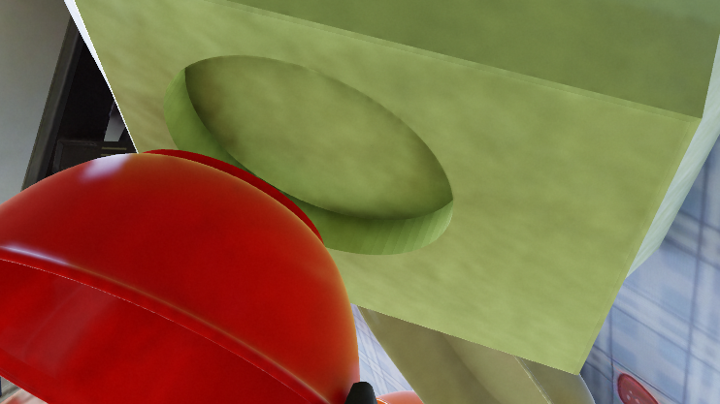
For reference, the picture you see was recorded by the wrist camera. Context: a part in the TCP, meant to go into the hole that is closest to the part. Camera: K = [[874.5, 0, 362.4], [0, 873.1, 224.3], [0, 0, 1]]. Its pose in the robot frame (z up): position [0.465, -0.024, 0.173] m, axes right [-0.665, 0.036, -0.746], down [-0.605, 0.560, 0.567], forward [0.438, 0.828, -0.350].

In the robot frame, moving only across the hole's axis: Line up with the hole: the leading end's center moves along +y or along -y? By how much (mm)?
1.6 mm -y
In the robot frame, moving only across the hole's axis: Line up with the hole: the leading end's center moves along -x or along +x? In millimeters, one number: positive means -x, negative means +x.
12.3
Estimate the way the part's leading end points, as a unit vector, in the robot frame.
[0.48, -0.03, -0.88]
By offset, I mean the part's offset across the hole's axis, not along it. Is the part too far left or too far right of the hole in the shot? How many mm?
Left, 12.3 mm
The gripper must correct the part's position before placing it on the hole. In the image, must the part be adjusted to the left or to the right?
To the right
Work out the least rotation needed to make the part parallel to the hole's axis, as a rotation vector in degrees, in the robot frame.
[0, 1, 0]
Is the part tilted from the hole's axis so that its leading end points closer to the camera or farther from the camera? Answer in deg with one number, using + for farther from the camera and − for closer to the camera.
1
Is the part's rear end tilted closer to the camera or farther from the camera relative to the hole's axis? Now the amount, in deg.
1 degree closer
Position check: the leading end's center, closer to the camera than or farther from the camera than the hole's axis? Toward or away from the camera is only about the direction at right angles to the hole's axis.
farther
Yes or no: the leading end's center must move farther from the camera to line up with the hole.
no
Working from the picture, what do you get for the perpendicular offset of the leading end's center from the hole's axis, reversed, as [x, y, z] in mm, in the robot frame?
[-12.3, -1.6, -6.5]
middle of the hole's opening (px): [305, 167]
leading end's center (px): [224, 219]
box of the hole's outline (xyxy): [163, 56, 452, 254]
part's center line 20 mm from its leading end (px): [189, 286]
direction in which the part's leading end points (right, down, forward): [0.33, -0.81, 0.49]
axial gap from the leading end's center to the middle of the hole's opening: 20.3 mm
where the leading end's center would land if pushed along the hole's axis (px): [256, 157]
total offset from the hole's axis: 14.0 mm
